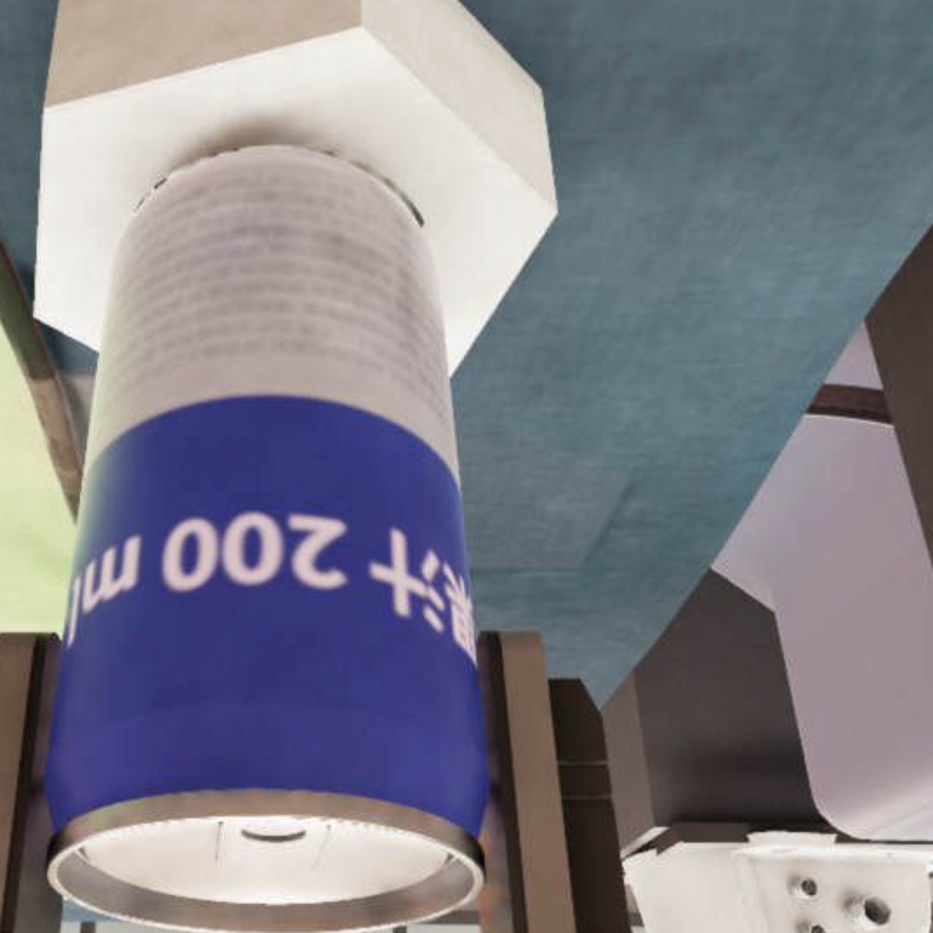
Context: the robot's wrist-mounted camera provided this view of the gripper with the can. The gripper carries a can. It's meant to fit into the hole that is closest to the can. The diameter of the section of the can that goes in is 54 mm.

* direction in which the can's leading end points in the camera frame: [0.02, -0.86, 0.50]
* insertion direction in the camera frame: [0.01, -0.91, 0.41]
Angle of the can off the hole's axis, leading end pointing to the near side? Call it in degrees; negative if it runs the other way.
-5.8
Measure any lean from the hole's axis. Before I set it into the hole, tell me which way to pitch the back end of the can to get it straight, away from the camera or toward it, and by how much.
Away from the camera by 5.8°
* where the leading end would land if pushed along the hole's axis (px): (275, 240)
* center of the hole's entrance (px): (277, 270)
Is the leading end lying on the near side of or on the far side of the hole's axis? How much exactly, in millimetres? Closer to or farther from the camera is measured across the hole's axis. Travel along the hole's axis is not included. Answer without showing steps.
near side, 7.4 mm
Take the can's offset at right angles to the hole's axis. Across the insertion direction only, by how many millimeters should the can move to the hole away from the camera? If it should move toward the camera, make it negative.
+7.4 mm
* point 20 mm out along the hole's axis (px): (276, 363)
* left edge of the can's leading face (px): (132, 264)
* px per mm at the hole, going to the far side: 4.0
